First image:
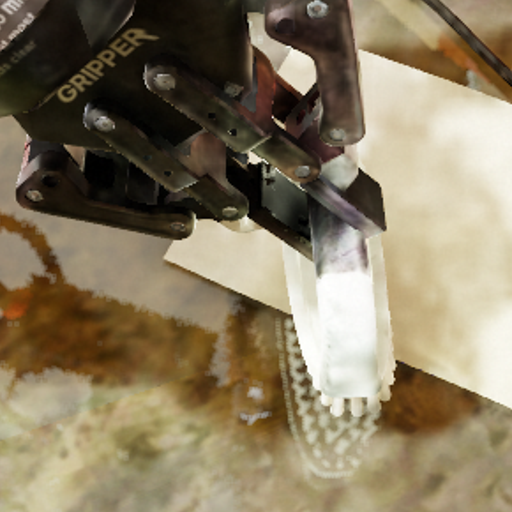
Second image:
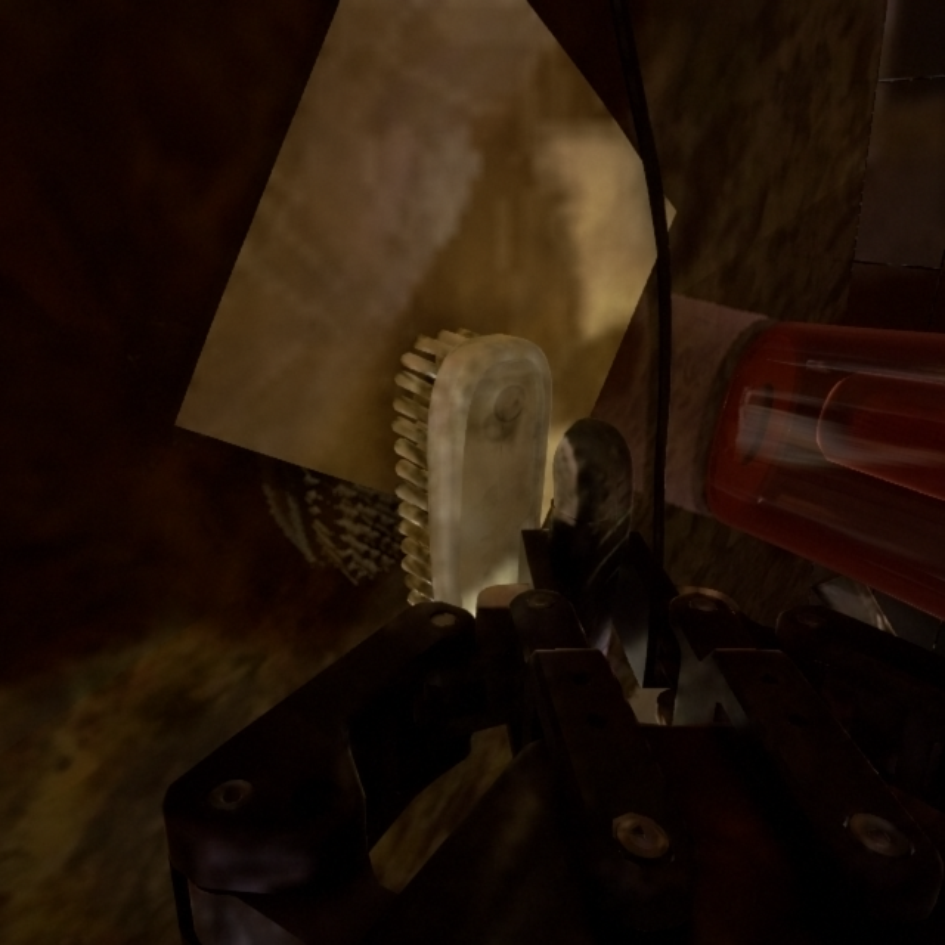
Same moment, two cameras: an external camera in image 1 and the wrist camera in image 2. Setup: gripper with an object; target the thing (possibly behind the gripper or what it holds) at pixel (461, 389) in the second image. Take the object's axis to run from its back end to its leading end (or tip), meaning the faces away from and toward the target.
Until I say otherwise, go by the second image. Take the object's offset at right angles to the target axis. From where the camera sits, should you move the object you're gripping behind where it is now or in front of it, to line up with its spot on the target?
Behind
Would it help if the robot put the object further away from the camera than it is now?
Yes
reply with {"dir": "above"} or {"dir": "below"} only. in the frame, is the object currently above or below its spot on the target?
{"dir": "below"}
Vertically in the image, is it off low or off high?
Low
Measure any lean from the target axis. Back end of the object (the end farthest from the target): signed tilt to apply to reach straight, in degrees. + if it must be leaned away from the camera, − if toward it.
1.5°
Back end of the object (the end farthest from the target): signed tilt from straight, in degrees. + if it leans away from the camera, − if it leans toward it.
-1.5°
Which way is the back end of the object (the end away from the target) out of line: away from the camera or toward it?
Toward it
